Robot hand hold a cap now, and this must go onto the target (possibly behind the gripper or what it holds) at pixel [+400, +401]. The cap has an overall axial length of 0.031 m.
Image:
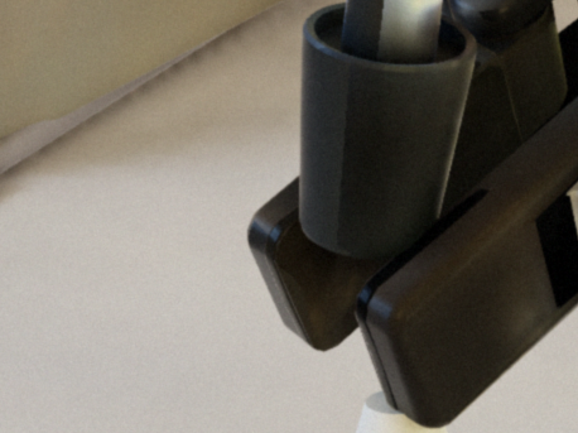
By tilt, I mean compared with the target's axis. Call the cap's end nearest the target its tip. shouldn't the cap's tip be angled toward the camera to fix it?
yes

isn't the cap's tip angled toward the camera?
no

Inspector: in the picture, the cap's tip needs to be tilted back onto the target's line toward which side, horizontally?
Right

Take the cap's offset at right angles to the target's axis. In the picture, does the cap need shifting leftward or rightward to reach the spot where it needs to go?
It needs shifting rightward.

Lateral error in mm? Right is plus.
-3.1 mm
